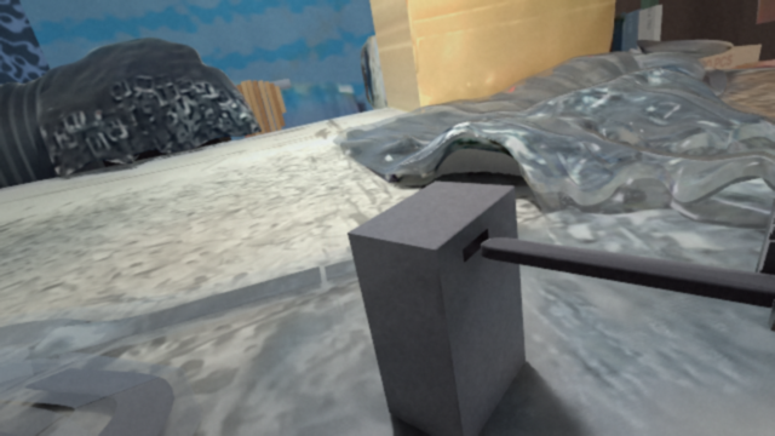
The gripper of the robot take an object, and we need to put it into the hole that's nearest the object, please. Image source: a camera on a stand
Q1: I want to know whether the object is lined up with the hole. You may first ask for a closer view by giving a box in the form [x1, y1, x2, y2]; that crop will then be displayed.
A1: [380, 120, 670, 410]
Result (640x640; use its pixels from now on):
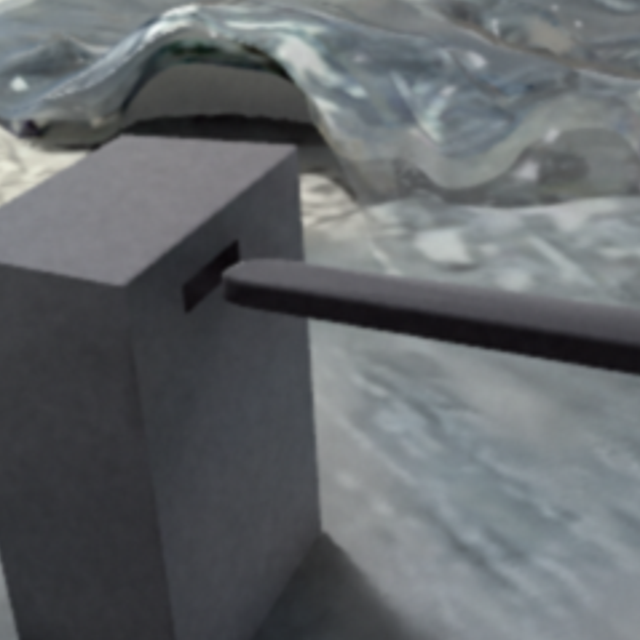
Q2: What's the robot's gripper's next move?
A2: Swing the object's back end 5.4° towards the camera, pivoting on its leading end. Twist it 14.4° counterclockwise, as seen from its back end. Then guide it straight in.
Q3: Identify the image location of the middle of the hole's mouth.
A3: (212, 275)
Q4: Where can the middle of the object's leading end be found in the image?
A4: (231, 277)
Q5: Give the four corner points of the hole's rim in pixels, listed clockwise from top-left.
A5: (181, 286), (238, 237), (240, 265), (185, 315)
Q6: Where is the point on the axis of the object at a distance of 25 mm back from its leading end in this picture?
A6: (404, 304)
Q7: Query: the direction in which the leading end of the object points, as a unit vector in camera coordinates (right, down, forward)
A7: [-0.81, -0.11, 0.57]
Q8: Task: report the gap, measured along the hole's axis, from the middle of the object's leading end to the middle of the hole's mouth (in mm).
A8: 3
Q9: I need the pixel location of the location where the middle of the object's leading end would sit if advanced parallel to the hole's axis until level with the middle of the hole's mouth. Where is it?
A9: (211, 274)
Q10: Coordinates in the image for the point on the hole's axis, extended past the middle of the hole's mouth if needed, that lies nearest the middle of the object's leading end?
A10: (231, 278)
